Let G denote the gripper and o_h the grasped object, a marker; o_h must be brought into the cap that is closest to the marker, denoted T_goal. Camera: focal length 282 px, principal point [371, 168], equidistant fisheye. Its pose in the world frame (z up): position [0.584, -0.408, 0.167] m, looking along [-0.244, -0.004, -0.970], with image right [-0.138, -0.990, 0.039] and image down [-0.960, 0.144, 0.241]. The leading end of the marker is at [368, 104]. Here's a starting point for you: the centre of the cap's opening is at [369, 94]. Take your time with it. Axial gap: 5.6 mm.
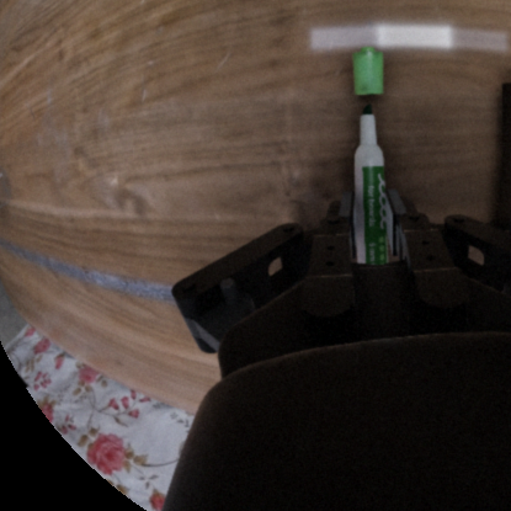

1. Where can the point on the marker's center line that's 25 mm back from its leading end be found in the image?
[370, 148]

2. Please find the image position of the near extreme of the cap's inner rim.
[369, 94]

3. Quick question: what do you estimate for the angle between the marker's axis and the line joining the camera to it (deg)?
77

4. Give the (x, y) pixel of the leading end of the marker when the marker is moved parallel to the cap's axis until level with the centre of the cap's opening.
[368, 94]

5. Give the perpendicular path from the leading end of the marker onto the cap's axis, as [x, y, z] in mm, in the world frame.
[0.0, -0.6, 1.9]

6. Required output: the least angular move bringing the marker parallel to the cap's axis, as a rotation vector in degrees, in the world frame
[-1, -14, 0]
